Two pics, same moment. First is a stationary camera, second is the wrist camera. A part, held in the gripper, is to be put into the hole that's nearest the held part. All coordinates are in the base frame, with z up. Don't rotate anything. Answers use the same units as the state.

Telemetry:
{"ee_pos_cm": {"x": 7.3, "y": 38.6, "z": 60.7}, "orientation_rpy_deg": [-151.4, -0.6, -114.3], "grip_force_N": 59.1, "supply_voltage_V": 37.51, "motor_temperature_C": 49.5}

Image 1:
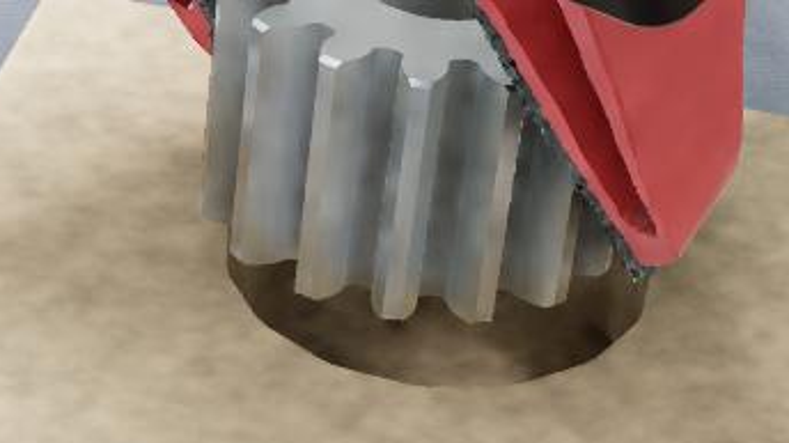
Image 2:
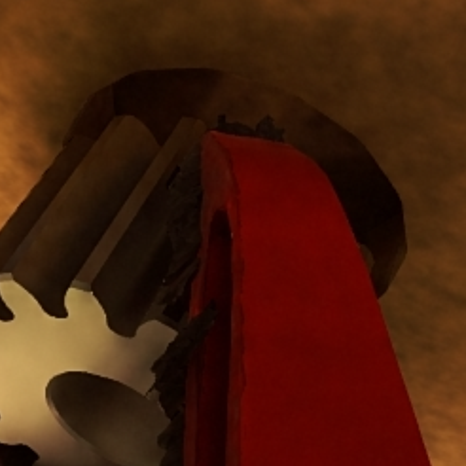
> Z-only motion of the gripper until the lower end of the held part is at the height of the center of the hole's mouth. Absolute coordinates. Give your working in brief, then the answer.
Now at {"x": 7.3, "y": 38.6, "z": 60.7}
Move by {"x": 0.0, "y": 0.0, "z": -0.4}
x: 7.3 + 0.0 = 7.3
y: 38.6 + 0.0 = 38.6
z: 60.7 - 0.4 = 60.3
Answer: {"x": 7.3, "y": 38.6, "z": 60.3}
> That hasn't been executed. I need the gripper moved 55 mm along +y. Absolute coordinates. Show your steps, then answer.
Now at {"x": 7.3, "y": 38.6, "z": 60.7}
Move by {"x": 0.0, "y": 5.5, "z": 0.0}
x: 7.3 + 0.0 = 7.3
y: 38.6 + 5.5 = 44.1
z: 60.7 + 0.0 = 60.7
Answer: {"x": 7.3, "y": 44.1, "z": 60.7}
